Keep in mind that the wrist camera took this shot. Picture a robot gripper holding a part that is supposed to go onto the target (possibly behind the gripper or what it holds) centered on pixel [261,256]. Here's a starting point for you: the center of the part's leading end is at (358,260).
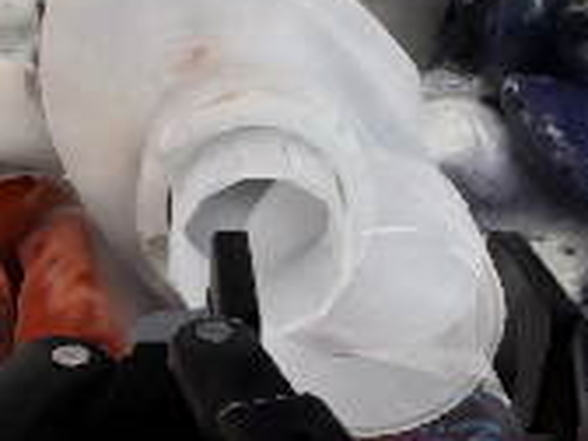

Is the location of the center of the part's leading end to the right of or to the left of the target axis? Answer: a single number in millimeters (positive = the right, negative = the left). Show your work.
Leading end at (358,260), target at (261,256)
Gap along the axis ≈ 22.0 mm
Pushed straight on, it lands at (343,217)
Its miss has a component of 88.6 px to the right
Scale that way ≈ 4.73 px/mm
Offset = 88.6 / 4.73 = 18.7 mm
Answer: 18.7

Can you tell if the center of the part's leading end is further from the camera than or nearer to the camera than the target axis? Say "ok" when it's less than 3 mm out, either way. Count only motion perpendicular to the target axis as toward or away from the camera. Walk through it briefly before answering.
Leading end at (358,260), target at (261,256)
Gap along the axis ≈ 22.0 mm
Pushed straight on, it lands at (343,217)
Its miss has a component of 20.9 px nearer to the camera
Scale that way ≈ 4.34 px/mm
Offset = 20.9 / 4.34 = 4.8 mm
Answer: Nearer

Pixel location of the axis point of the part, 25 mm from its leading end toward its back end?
(380,335)

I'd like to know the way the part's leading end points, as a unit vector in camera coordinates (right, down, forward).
[-0.02, -0.45, 0.89]
